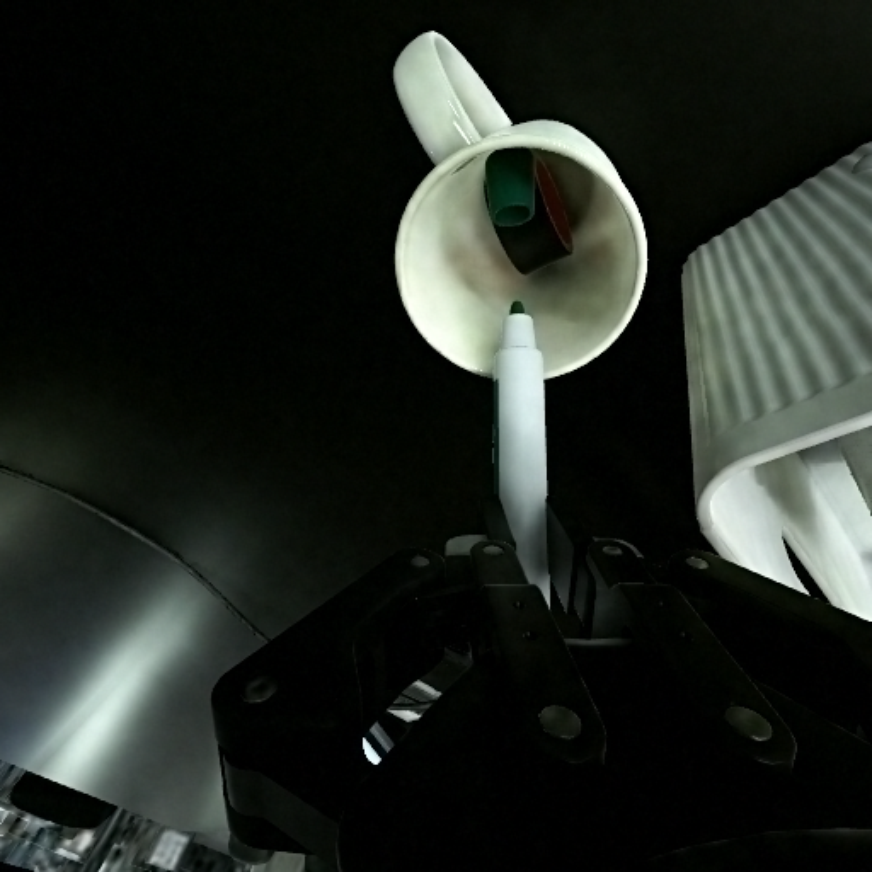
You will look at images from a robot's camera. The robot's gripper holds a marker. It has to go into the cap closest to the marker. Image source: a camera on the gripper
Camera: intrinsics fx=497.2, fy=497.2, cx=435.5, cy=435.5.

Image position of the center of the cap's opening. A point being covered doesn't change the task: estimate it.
[512, 215]

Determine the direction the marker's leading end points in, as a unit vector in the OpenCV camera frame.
[0.02, -0.98, 0.22]

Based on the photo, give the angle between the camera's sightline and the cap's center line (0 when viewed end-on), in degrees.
59°

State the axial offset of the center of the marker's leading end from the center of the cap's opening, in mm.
35.1 mm

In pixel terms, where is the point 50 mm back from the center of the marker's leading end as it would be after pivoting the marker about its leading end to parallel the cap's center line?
[520, 435]

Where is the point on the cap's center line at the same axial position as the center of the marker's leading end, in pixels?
[515, 303]

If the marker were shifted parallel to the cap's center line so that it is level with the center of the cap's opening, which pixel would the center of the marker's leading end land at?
[514, 214]

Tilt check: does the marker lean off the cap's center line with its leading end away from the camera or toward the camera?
Away

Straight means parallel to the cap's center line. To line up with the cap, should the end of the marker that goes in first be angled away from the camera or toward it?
toward

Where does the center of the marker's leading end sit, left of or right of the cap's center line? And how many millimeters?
Right, 0.6 mm

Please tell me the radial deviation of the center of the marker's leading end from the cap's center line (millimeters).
1.0 mm
